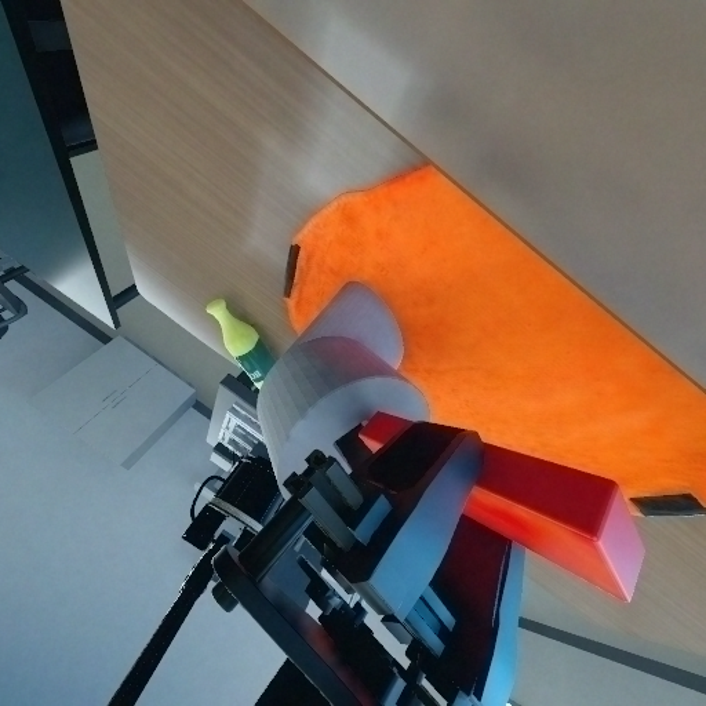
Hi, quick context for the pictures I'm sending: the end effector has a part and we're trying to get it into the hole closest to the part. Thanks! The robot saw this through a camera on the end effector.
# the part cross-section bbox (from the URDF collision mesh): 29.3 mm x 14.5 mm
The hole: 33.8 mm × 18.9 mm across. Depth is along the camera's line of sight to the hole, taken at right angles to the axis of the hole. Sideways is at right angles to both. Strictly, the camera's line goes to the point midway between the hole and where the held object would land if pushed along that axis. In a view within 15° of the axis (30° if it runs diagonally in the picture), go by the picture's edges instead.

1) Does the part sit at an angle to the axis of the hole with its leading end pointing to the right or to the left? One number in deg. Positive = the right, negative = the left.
-18

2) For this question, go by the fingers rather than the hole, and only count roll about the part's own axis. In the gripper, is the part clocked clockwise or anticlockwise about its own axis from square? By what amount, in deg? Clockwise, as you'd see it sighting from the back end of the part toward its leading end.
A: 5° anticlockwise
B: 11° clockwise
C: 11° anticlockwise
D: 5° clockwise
A

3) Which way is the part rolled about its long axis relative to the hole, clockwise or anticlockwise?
anticlockwise

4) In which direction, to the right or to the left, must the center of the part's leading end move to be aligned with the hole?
left

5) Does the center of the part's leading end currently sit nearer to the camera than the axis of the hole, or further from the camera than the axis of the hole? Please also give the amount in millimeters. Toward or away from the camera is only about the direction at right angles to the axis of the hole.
4.7 mm nearer

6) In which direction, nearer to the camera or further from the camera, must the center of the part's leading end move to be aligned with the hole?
further

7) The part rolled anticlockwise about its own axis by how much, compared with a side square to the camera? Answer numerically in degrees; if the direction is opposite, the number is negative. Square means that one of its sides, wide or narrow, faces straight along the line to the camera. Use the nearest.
-22

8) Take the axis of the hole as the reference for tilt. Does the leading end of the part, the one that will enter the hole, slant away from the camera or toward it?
away

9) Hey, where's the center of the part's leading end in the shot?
x=384, y=442

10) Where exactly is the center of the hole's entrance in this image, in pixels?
x=362, y=452

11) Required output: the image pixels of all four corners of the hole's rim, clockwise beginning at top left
x=331, y=443, x=366, y=419, x=389, y=459, x=359, y=481

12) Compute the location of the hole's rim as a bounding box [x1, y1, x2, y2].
[331, 419, 389, 481]

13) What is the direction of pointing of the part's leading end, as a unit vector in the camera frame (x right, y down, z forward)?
[-0.53, -0.02, 0.85]

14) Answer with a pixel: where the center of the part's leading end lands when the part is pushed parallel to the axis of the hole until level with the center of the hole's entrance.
x=376, y=432

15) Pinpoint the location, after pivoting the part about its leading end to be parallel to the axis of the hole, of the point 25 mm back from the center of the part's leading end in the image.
x=416, y=482

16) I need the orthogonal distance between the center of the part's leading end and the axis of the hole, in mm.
11.8
